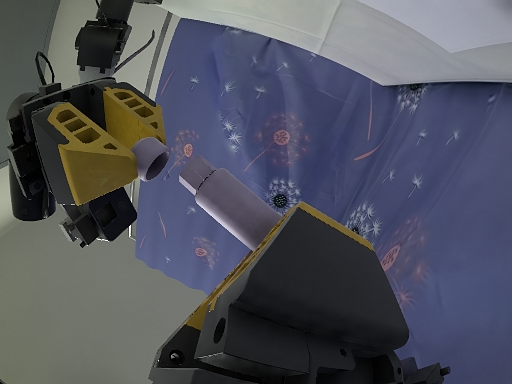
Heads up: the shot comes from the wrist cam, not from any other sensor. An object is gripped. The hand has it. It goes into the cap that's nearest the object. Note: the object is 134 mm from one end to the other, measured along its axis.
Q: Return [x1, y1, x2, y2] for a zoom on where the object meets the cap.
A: [90, 50, 300, 260]
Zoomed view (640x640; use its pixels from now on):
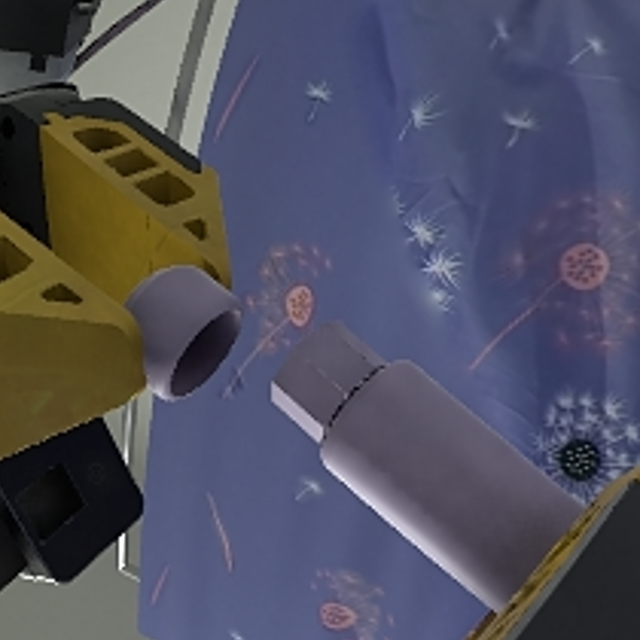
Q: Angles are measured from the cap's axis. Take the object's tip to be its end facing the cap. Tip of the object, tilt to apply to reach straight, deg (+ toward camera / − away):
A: 4.9°
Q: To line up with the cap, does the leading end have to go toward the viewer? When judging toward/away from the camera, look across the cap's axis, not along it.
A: No
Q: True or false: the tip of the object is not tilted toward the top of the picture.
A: False
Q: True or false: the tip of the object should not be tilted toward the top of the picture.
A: True
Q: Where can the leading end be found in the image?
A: (305, 361)
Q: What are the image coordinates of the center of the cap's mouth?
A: (206, 353)
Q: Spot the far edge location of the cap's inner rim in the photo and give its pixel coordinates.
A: (221, 363)
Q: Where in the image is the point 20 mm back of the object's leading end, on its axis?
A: (396, 440)
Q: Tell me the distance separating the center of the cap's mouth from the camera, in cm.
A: 12.6 cm
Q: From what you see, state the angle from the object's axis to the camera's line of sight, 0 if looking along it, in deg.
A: 70.5
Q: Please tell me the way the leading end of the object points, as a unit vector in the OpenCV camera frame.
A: [-0.77, -0.64, 0.06]
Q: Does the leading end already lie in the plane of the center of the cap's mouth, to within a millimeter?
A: No
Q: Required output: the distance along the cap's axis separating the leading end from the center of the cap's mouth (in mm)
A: 16
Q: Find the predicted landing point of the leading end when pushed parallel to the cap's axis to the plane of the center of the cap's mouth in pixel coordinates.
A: (235, 306)
